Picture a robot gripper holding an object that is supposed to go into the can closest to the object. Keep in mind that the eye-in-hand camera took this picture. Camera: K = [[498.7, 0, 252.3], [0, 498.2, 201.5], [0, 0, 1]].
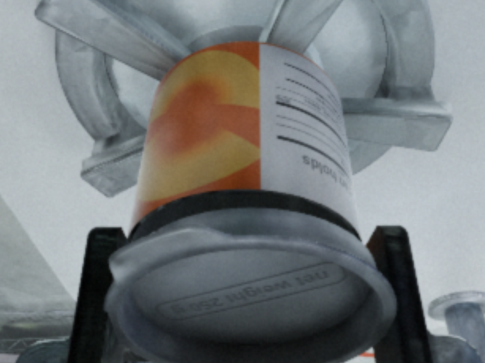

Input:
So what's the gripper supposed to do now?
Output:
Tilt the object's tail end 4° away from the camera, pivoting on its leading end. Shift the object 1.5 mm left and 10.8 mm away from the camera. Then guide it straight in.
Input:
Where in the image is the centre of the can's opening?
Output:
(244, 260)
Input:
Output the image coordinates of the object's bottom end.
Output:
(250, 288)
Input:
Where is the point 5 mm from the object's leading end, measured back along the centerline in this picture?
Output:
(250, 306)
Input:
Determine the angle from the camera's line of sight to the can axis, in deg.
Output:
60°
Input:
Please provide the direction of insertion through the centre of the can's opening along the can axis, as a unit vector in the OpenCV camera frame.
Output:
[0.00, -0.80, 0.60]
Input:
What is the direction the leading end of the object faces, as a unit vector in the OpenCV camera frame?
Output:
[-0.01, -0.76, 0.66]
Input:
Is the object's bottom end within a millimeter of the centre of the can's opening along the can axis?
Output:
No
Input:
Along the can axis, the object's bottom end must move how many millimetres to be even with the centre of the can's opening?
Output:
14.0 mm
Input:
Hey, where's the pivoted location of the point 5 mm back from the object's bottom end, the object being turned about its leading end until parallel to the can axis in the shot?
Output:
(250, 307)
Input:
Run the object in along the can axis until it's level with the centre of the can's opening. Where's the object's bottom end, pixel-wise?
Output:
(250, 239)
